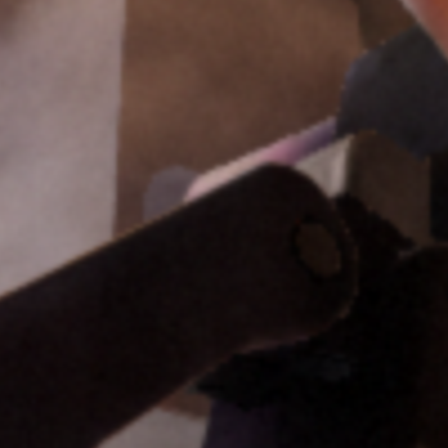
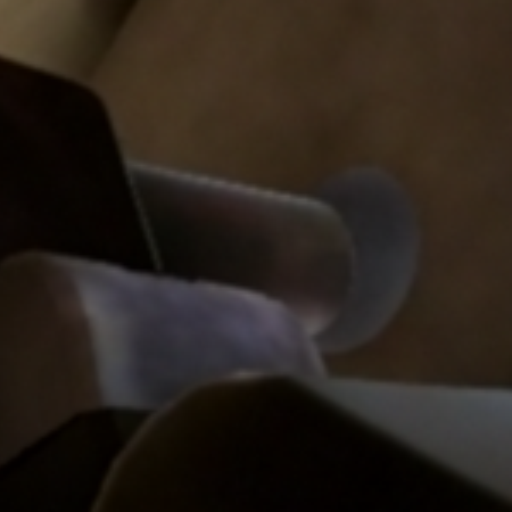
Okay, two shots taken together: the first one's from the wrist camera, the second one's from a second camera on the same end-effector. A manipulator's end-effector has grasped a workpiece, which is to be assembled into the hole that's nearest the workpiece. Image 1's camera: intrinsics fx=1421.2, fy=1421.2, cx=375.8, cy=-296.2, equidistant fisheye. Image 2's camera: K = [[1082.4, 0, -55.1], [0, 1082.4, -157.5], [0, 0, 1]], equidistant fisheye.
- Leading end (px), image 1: (221, 223)
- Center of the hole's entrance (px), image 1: (198, 232)
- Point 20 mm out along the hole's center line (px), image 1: (300, 176)
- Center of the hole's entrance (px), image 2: (344, 258)
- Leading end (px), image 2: (302, 269)
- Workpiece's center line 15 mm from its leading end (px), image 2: (196, 256)
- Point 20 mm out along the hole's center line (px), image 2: (201, 219)
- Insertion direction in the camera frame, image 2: [0.87, 0.39, 0.30]
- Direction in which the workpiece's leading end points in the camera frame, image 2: [0.85, 0.33, 0.42]
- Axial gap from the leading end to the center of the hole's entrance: 6.3 mm
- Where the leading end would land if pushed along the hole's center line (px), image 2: (344, 280)
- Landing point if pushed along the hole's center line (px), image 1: (190, 239)
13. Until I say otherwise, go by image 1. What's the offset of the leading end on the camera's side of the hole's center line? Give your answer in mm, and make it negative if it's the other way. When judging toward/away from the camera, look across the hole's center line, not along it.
2.3
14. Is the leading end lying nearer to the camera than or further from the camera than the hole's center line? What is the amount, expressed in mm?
Nearer, 2.3 mm
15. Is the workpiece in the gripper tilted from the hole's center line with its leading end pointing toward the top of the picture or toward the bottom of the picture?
Up
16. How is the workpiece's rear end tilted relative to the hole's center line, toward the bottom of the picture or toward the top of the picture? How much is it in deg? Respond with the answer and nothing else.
Down, 5°
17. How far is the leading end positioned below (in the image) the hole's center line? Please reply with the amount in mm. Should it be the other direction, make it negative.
0.4
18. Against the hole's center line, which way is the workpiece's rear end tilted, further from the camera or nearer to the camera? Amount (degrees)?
Nearer, 6°
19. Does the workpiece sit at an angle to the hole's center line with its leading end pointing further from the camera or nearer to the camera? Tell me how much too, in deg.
Further, 6°
